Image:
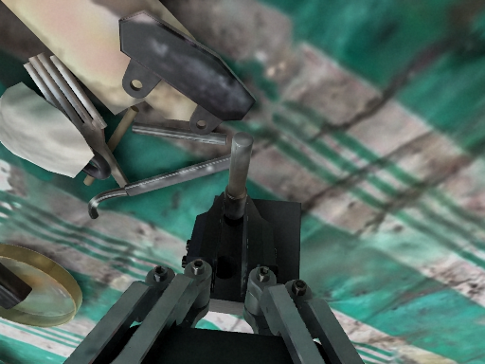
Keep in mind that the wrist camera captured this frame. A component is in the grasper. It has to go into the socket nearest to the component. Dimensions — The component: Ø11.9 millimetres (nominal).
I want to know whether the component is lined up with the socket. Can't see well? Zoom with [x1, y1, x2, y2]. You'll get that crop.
[180, 150, 280, 250]
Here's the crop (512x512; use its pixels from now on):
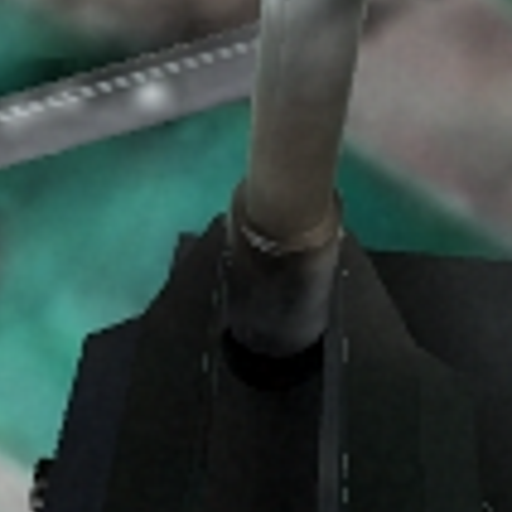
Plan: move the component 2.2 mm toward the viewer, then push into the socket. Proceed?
No. Tilt the component's rear end 7° to the left and 2° away from the viewer, pivoting on its leading end. Then make that move, and slide it straight in.
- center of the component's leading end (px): x=276, y=314
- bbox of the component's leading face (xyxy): [224, 270, 328, 360]
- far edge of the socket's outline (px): x=268, y=293
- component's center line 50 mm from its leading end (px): x=302, y=31
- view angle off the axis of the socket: 30°
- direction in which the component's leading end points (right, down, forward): [-0.07, 0.58, 0.81]
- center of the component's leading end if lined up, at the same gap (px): x=275, y=331
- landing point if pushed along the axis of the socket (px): x=278, y=324
